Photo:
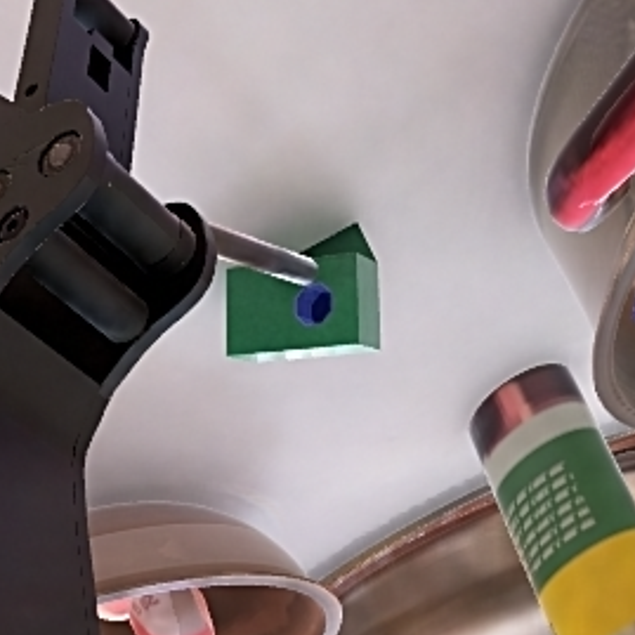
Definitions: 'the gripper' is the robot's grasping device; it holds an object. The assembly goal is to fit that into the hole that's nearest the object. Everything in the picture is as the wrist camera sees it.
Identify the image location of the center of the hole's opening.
(313, 304)
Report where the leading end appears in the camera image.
(307, 271)
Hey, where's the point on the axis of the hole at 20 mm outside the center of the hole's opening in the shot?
(294, 297)
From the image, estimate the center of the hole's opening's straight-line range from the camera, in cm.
41.3 cm
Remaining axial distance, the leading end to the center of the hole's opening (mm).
15 mm
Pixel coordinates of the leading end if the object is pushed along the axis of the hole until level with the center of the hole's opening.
(321, 278)
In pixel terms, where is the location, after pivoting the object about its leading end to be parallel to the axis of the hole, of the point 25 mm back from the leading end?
(281, 260)
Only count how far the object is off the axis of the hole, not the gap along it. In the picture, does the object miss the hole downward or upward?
It misses upward in the picture.
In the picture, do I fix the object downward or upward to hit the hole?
Fix it downward in the picture.
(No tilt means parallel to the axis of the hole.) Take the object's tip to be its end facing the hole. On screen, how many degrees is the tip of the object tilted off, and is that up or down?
2°, up
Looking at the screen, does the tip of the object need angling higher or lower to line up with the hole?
Lower
